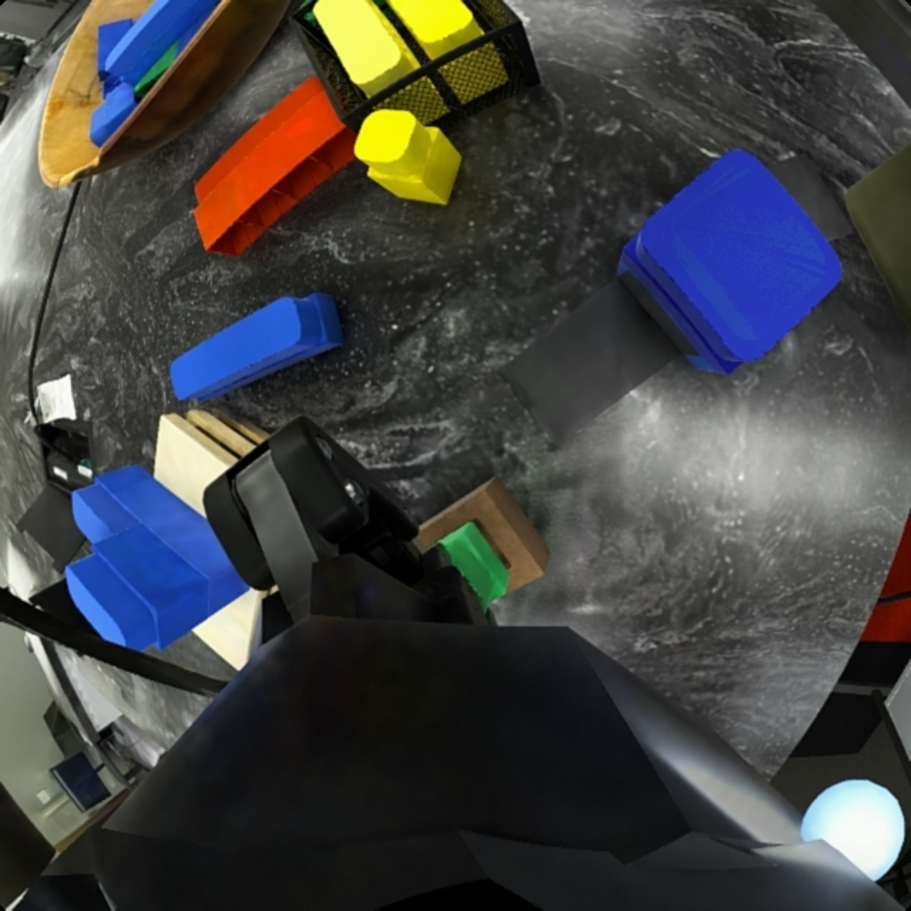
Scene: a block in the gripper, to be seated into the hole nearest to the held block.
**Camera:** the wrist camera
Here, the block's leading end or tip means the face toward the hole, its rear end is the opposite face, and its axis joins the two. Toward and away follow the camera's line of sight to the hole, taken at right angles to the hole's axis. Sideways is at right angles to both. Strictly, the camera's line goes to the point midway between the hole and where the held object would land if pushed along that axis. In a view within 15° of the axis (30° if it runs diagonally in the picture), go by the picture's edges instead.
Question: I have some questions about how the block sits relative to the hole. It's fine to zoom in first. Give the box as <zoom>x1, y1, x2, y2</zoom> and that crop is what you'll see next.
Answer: <zoom>280, 360, 590, 670</zoom>
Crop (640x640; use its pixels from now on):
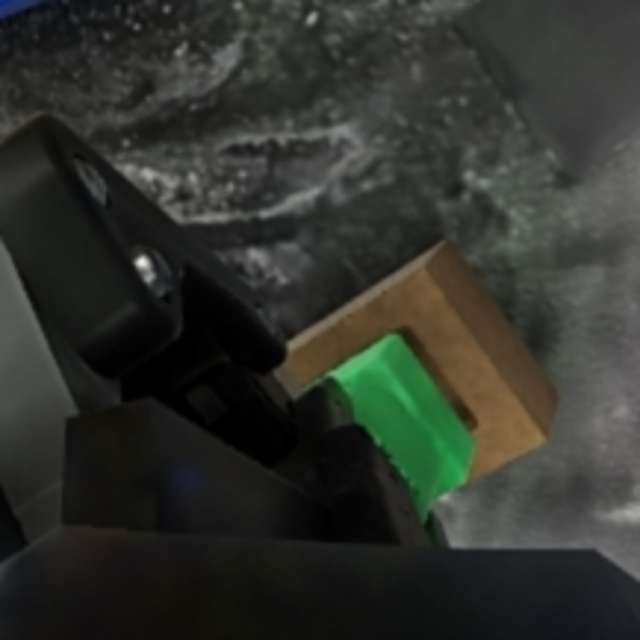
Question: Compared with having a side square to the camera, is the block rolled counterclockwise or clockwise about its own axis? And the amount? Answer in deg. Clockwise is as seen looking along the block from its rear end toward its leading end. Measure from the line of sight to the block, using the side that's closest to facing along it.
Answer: Clockwise, 24°
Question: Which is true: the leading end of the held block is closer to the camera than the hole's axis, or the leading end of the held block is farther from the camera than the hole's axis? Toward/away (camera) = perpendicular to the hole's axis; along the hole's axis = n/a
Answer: Closer
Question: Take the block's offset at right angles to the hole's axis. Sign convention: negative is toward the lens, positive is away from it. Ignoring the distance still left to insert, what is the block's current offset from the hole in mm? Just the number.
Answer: -9.9
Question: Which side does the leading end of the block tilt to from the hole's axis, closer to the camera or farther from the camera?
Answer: Farther
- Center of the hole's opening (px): (346, 430)
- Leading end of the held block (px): (324, 455)
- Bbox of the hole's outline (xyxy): [226, 322, 481, 522]
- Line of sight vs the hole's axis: 33°
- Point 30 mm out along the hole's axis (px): (304, 486)
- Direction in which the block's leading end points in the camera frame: [0.22, -0.15, 0.96]
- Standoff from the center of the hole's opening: 28.8 mm
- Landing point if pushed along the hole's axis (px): (364, 403)
